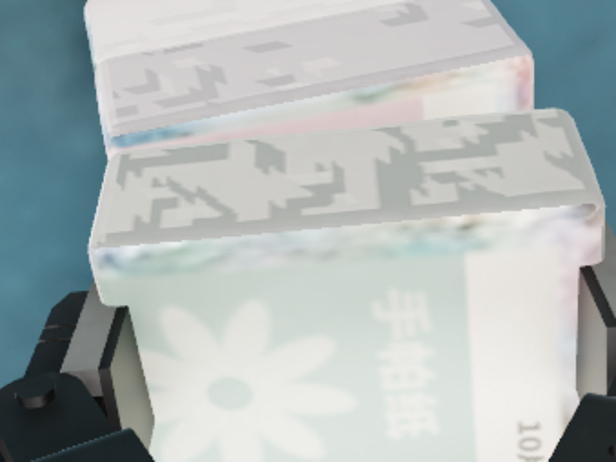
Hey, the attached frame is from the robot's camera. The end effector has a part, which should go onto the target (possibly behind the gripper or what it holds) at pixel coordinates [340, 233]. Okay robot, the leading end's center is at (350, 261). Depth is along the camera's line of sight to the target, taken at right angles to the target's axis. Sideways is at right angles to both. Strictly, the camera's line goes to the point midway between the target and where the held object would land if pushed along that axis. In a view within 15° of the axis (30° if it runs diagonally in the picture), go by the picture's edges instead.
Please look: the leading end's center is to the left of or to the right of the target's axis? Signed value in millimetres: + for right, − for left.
0
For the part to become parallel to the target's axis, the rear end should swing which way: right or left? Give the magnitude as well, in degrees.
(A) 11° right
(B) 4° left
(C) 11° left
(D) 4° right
A
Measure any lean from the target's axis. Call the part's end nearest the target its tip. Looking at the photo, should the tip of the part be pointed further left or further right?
It should be pointed further left.
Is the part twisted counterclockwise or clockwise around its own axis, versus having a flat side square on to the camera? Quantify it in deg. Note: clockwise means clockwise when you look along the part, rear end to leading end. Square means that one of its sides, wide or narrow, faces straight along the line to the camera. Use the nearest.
counterclockwise, 1°
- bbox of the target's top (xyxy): [107, 54, 540, 391]
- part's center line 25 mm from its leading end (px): (358, 363)
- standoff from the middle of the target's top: 8 mm
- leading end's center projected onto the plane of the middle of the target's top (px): (339, 234)
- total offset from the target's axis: 0 mm
